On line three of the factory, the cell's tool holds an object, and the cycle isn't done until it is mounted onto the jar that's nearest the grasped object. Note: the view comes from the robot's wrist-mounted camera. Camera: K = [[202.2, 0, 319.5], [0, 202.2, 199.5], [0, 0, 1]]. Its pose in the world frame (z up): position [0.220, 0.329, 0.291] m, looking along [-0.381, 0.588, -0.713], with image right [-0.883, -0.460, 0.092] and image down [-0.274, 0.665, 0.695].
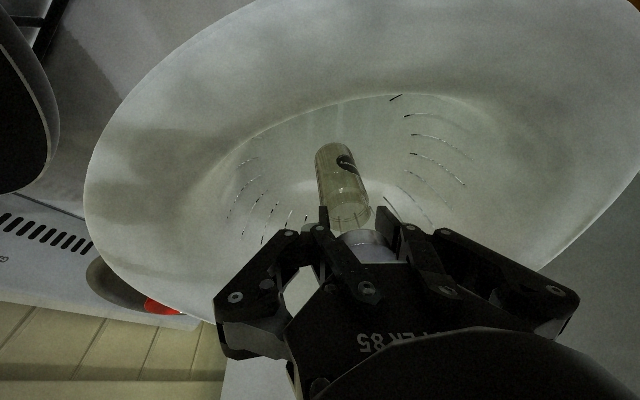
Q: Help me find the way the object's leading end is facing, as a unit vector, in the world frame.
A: [-0.14, 0.18, -0.97]
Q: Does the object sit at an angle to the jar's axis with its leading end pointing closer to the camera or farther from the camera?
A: Farther
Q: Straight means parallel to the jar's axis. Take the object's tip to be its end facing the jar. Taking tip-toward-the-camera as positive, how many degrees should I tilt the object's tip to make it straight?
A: 13 degrees
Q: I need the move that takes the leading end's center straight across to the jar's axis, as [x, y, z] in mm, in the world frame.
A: [0.8, 0.9, 0.0]
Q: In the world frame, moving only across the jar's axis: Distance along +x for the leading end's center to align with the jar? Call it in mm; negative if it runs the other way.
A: 0.8
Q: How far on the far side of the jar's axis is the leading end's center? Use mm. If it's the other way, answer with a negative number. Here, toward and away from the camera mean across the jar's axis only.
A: -0.2
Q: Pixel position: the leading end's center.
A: [358, 252]
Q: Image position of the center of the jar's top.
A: [348, 217]
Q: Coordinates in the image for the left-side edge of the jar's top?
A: [325, 223]
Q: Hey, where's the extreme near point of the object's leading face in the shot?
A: [352, 229]
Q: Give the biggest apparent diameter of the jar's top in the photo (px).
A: 47 px
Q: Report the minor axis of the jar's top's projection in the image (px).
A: 29 px
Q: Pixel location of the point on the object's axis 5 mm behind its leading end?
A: [360, 258]
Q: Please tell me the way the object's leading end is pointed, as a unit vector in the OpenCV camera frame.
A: [-0.04, -0.52, 0.86]
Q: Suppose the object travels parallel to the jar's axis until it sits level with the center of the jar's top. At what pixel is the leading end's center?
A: [349, 217]
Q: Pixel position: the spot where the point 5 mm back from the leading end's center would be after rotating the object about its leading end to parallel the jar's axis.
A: [360, 259]
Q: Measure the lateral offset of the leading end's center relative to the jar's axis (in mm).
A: 1.2 mm
